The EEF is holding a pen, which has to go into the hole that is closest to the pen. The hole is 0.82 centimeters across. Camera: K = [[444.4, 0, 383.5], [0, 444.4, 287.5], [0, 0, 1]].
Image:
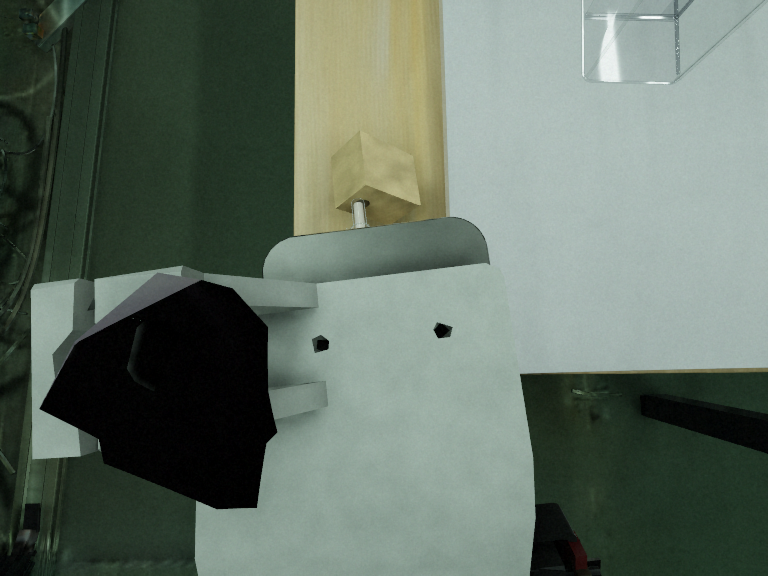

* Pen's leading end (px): [357, 201]
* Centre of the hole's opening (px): [362, 203]
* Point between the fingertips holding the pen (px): [382, 439]
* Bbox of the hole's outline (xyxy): [354, 199, 369, 208]
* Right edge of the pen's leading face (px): [364, 200]
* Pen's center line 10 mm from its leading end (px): [359, 217]
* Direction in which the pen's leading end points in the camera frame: [-0.11, -0.90, 0.41]
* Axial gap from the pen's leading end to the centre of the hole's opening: 0 mm
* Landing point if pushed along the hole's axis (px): [357, 200]
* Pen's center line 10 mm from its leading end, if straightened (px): [359, 218]

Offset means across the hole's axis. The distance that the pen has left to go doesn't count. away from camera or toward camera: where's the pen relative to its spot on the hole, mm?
toward camera, 3 mm

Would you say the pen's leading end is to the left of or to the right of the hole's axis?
Left

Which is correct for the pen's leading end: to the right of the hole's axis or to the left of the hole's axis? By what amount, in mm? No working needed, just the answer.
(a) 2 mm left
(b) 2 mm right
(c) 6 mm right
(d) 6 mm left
a
